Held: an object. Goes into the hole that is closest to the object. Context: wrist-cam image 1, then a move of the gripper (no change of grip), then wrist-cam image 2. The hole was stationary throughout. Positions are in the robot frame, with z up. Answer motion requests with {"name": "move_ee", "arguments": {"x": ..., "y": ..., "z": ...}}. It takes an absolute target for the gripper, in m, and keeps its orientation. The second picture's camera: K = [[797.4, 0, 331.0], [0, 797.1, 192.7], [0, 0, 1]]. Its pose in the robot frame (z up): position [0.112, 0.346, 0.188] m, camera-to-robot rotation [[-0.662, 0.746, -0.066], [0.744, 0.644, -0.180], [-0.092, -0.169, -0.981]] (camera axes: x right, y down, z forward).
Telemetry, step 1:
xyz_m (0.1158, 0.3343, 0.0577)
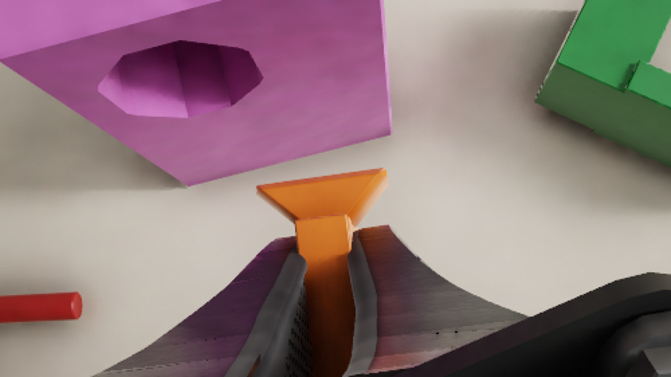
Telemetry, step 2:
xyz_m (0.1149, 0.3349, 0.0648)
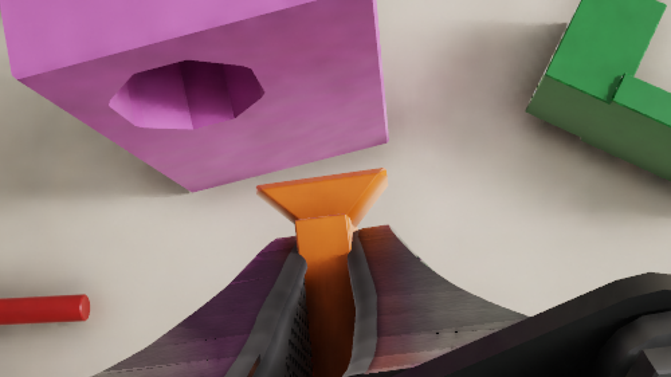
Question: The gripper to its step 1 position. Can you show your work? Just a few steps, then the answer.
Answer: Now at (0.1149, 0.3349, 0.0648)
Move by (0.0009, -0.0006, -0.0071)
x: 0.1149 + 0.0009 = 0.1158
y: 0.3349 - 0.0006 = 0.3343
z: 0.0648 - 0.0071 = 0.0577
=> {"name": "move_ee", "arguments": {"x": 0.1158, "y": 0.3343, "z": 0.0577}}
